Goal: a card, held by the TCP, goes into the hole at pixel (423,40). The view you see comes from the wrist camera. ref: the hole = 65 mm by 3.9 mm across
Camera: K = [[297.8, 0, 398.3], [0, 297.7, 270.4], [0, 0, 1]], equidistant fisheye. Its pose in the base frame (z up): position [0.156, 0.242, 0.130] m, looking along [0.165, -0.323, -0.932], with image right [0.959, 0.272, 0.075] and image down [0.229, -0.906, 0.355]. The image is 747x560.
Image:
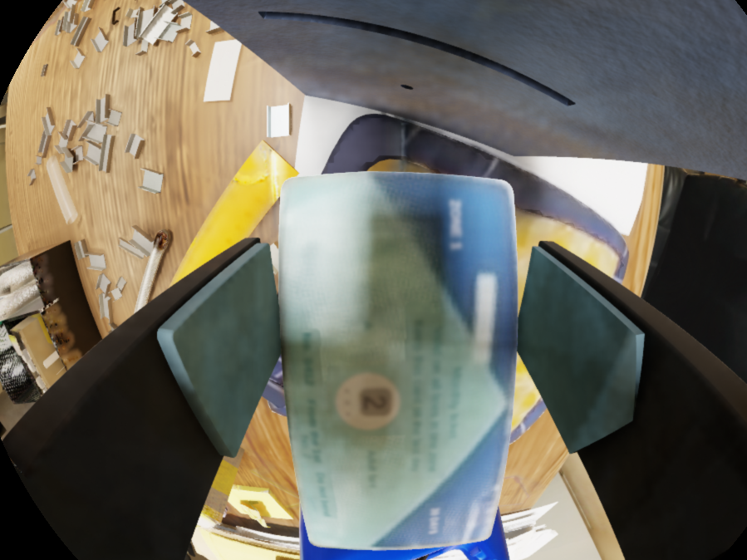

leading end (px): [398, 171]
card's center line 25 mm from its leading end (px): [399, 268]
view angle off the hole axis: 65°
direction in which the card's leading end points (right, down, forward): [0.00, -1.00, 0.02]
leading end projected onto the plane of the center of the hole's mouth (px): [426, 79]

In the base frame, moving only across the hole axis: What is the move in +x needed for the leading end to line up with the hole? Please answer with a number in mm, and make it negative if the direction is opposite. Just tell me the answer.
-4.6

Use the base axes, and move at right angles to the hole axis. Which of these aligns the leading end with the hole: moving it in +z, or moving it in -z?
+z

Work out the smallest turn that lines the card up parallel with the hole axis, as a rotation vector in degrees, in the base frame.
[22, 0, -14]

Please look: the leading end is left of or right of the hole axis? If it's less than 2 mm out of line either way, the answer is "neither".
right

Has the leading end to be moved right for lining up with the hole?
no

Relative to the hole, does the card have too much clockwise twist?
No.

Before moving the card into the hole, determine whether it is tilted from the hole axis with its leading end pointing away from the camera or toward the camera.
away

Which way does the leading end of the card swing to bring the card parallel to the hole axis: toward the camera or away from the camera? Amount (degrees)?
toward, 22°

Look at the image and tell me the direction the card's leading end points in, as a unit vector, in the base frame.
[-0.23, 0.90, -0.37]

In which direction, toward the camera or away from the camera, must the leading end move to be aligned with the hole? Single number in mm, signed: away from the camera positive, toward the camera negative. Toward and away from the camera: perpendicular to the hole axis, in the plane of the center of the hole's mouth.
-23.7

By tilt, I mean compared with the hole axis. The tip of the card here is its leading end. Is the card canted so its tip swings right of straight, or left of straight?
Left
